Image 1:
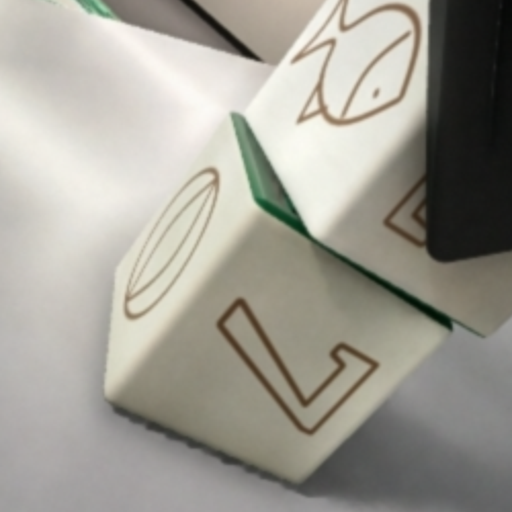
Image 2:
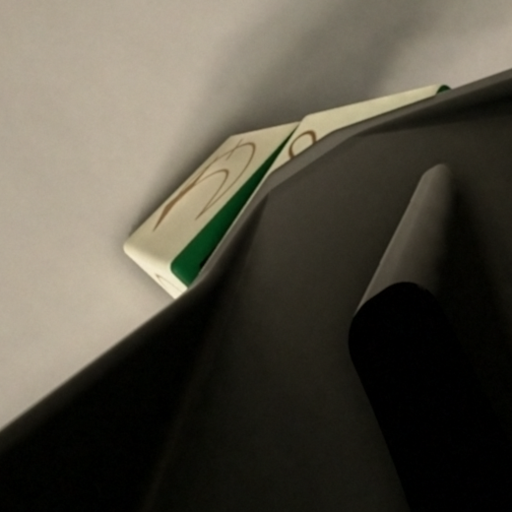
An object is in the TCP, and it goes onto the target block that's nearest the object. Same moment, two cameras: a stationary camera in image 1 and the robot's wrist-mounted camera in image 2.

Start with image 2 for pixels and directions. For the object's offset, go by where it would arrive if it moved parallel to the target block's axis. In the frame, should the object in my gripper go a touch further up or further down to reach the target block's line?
down
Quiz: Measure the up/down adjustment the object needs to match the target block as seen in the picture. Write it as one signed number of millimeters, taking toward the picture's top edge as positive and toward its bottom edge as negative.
-1.6 mm
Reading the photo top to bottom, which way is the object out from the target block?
Toward the top
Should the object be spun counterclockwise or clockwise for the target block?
Clockwise
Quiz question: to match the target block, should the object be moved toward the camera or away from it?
Toward it
